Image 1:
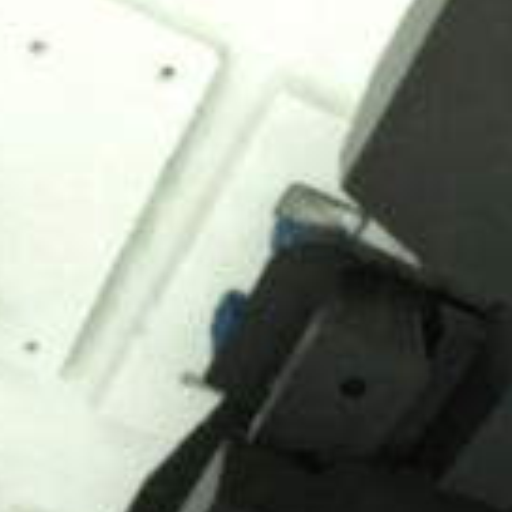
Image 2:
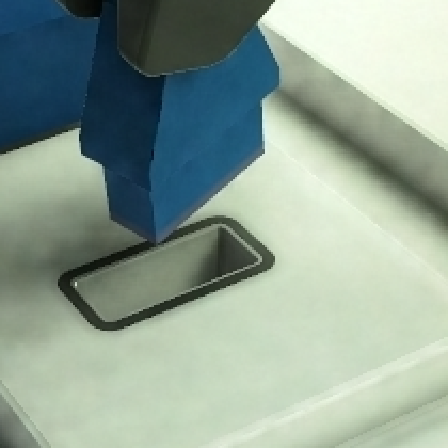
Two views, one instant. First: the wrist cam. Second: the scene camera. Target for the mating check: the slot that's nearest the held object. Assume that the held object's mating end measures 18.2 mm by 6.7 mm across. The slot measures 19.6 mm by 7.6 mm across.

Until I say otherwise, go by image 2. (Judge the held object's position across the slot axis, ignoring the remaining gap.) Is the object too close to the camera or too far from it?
Too far
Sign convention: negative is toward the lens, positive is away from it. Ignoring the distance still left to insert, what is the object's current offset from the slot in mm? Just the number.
3.9
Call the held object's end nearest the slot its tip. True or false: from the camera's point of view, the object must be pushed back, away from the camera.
False
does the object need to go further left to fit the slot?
yes
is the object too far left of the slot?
no
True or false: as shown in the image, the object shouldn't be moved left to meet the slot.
False
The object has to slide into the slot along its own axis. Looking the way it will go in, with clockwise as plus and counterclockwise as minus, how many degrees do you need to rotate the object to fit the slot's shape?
+16°
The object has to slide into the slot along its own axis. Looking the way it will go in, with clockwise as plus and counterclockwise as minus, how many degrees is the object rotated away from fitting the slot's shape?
-16°
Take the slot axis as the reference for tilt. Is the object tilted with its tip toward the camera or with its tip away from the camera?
It's tilted 7° with its tip away from the camera.
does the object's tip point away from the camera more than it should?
yes
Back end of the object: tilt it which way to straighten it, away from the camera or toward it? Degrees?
Away from the camera, 7°
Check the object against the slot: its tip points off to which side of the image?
Right
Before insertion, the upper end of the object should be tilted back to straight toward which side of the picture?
Right
